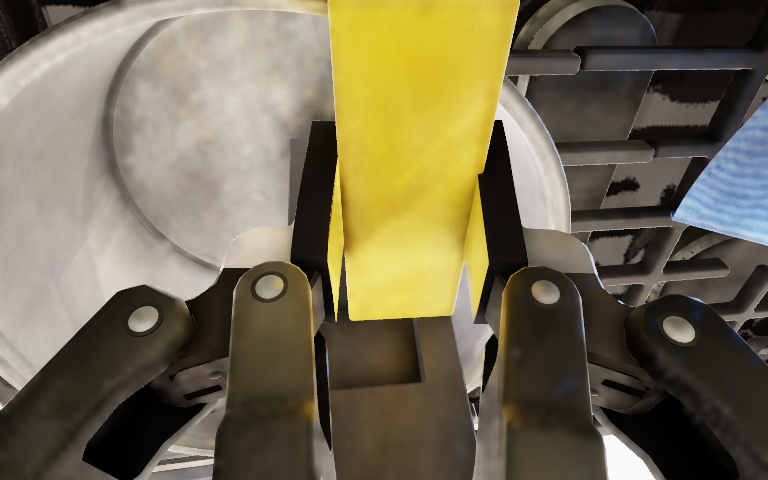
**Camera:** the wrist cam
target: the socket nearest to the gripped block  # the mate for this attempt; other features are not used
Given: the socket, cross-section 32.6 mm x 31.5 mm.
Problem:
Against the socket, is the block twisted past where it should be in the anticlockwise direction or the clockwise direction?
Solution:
clockwise

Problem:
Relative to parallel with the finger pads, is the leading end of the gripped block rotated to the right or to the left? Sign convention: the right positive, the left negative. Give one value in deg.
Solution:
-1.1

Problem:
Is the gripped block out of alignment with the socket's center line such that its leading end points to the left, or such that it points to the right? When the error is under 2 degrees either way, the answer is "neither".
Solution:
neither

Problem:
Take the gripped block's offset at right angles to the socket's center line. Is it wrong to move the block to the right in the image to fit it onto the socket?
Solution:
Yes

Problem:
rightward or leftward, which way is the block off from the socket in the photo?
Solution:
rightward

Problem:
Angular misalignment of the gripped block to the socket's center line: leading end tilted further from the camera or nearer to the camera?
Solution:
Nearer

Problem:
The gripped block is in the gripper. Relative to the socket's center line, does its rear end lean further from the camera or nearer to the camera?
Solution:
Further

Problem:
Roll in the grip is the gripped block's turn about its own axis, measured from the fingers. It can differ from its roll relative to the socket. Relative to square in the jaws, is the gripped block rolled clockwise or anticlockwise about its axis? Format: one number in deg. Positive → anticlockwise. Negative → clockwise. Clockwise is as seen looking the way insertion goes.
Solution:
5.8

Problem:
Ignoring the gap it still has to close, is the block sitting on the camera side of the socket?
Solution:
No

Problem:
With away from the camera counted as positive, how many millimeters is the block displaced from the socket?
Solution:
8.1 mm
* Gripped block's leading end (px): (397, 279)
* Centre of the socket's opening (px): (366, 337)
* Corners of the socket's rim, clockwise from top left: (313, 297), (412, 289), (426, 381), (314, 391)
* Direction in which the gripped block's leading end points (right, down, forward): [-0.02, 0.67, 0.74]
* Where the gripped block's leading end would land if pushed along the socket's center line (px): (394, 314)
